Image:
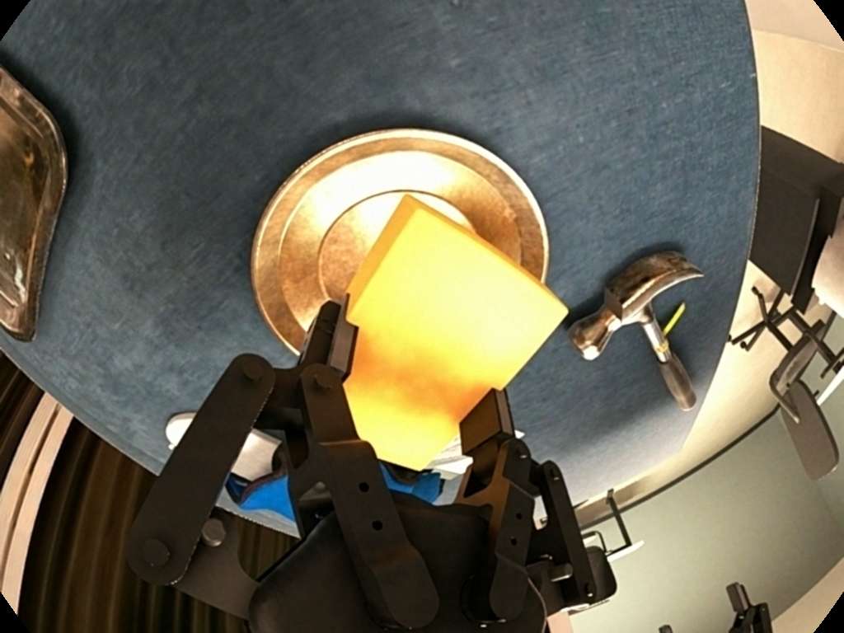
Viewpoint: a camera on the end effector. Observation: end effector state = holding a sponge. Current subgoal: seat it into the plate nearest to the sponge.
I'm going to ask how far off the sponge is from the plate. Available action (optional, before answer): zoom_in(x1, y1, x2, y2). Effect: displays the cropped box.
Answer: zoom_in(140, 30, 620, 510)
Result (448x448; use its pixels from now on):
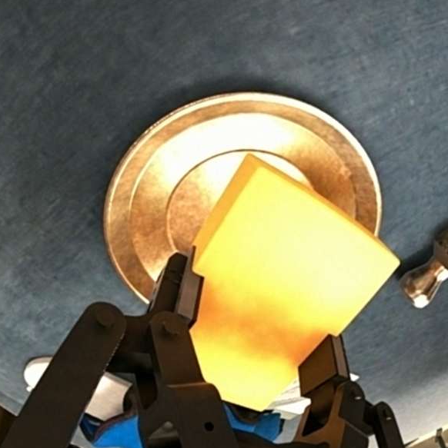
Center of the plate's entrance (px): [248, 240]
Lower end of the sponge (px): [254, 290]
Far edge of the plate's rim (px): [264, 328]
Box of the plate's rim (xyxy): [109, 99, 374, 329]
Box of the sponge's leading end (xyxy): [141, 150, 379, 380]
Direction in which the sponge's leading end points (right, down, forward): [-0.13, -0.49, 0.86]
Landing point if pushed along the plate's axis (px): [249, 260]
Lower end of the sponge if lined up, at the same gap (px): [253, 269]
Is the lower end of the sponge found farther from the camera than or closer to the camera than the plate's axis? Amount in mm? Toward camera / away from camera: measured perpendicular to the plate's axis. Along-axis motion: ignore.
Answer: Farther, 12.1 mm
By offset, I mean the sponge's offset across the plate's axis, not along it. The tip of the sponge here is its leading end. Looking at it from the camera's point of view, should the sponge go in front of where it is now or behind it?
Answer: front
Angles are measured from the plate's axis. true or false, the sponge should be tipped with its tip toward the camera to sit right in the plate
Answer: true
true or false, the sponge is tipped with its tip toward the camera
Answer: false
